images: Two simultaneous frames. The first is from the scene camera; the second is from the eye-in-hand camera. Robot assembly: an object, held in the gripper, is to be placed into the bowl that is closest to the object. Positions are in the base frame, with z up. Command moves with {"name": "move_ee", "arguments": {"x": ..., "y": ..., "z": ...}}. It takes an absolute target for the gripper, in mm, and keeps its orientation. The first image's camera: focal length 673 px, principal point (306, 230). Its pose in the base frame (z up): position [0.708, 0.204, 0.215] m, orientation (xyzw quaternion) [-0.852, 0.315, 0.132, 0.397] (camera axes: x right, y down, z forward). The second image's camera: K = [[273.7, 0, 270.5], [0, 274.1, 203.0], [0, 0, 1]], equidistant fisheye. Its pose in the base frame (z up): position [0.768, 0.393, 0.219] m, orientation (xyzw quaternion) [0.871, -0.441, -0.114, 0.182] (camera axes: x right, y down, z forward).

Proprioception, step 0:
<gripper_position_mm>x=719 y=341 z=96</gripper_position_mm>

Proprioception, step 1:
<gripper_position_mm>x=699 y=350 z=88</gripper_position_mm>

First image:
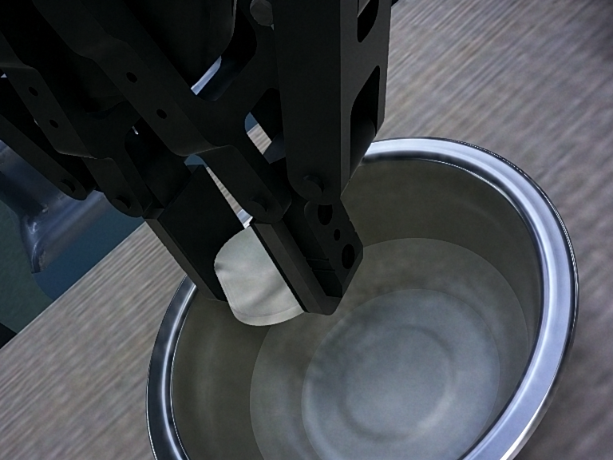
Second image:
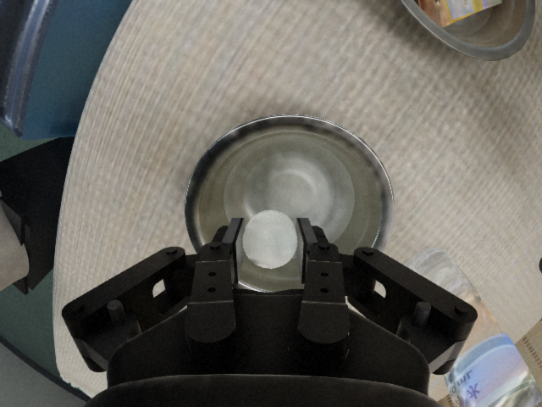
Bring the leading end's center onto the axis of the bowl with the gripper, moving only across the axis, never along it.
{"name": "move_ee", "arguments": {"x": 707, "y": 341, "z": 88}}
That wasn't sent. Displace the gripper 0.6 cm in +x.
{"name": "move_ee", "arguments": {"x": 705, "y": 350, "z": 88}}
